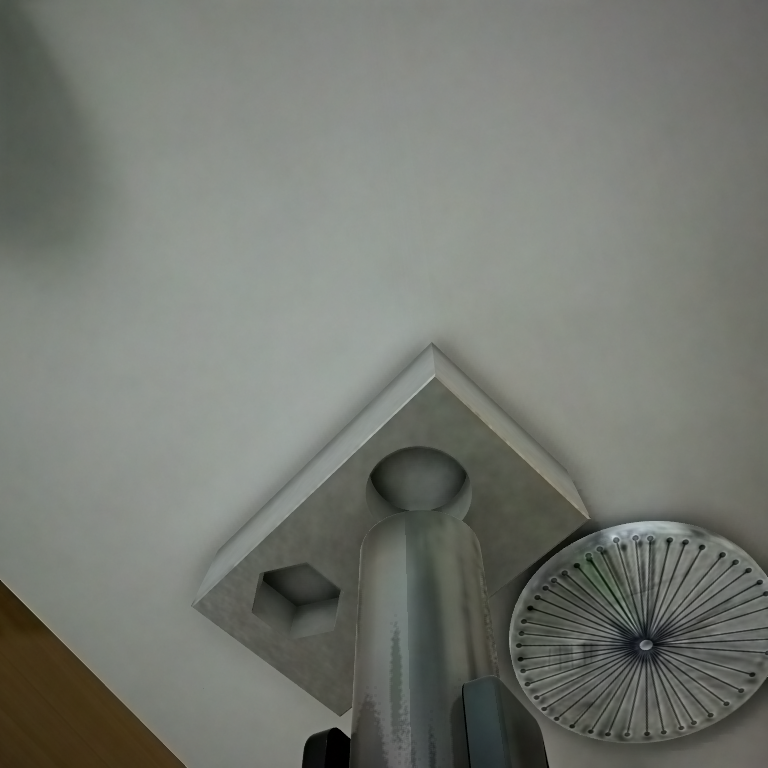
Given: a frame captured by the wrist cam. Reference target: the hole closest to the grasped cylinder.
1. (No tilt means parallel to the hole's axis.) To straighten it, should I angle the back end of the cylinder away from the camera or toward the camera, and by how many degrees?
Toward the camera, 13 degrees
